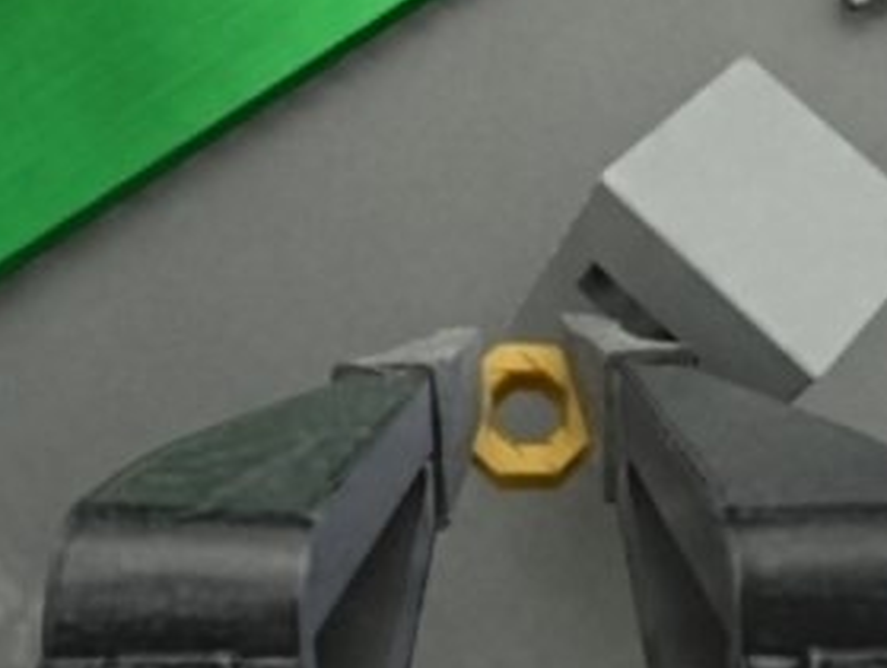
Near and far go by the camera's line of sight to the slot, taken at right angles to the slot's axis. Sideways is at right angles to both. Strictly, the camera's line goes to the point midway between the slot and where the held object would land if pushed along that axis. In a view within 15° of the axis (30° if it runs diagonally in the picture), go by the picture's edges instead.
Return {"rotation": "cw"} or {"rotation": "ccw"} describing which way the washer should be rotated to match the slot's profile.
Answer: {"rotation": "cw"}
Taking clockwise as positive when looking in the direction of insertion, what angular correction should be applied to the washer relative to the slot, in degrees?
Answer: 12°
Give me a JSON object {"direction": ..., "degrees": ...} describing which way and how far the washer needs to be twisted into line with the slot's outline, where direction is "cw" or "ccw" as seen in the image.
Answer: {"direction": "cw", "degrees": 12}
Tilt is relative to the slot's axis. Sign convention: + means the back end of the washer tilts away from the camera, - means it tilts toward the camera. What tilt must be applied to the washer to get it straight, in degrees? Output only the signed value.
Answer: -13
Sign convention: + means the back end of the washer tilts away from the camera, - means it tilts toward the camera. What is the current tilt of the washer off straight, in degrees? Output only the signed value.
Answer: +13
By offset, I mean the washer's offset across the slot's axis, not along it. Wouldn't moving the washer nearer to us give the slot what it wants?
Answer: Yes
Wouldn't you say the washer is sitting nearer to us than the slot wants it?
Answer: No
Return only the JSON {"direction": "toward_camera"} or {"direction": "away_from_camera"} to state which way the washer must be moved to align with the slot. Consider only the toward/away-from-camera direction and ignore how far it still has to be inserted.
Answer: {"direction": "toward_camera"}
